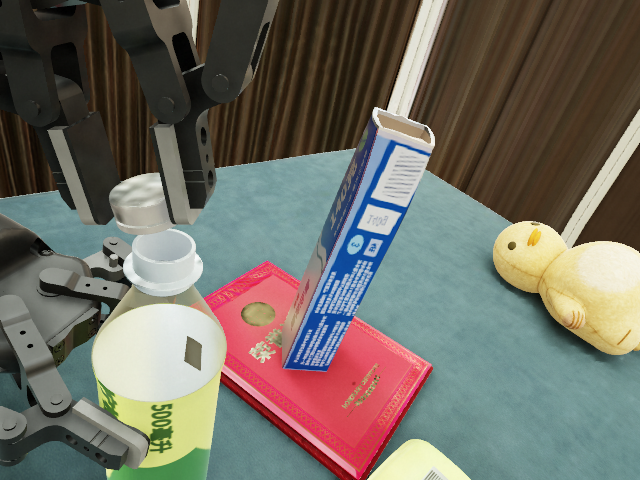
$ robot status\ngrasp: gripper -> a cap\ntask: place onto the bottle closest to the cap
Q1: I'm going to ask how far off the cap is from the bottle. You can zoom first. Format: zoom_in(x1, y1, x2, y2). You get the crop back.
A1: zoom_in(70, 120, 240, 290)
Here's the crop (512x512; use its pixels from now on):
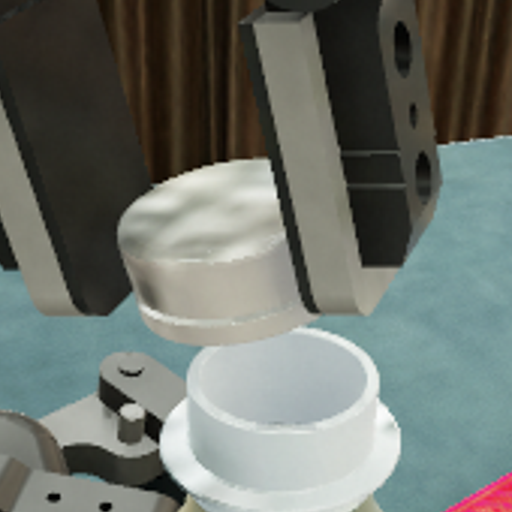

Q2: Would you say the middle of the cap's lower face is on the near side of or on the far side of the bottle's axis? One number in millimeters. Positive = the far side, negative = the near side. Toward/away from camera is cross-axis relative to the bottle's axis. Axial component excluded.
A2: 2.5

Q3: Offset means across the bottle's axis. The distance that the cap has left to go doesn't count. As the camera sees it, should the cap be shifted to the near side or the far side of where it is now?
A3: the near side
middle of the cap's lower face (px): (252, 286)
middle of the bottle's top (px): (285, 375)
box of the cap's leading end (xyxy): [141, 233, 360, 347]
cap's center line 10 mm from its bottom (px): (232, 220)
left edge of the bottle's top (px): (185, 373)
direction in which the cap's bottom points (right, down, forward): [0.05, 0.81, 0.58]
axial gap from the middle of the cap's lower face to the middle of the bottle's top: 12.6 mm
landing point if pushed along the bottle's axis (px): (251, 363)
